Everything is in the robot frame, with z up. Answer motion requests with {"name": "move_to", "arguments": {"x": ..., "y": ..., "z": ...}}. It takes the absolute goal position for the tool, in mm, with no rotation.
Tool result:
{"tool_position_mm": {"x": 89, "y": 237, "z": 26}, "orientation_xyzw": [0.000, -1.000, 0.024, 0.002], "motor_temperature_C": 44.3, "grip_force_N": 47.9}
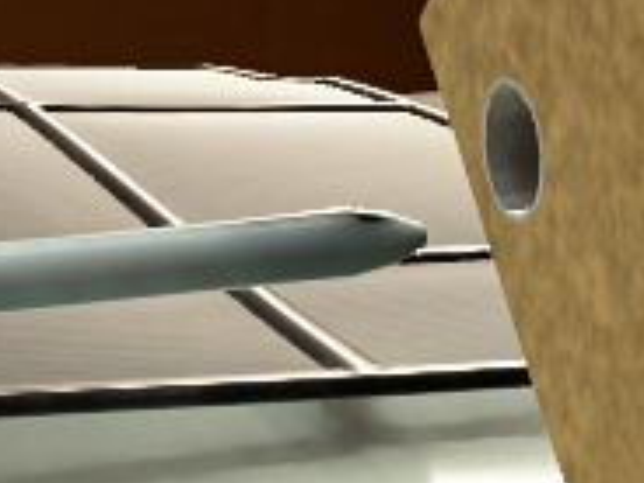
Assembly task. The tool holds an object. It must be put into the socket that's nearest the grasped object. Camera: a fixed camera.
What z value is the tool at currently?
26 mm
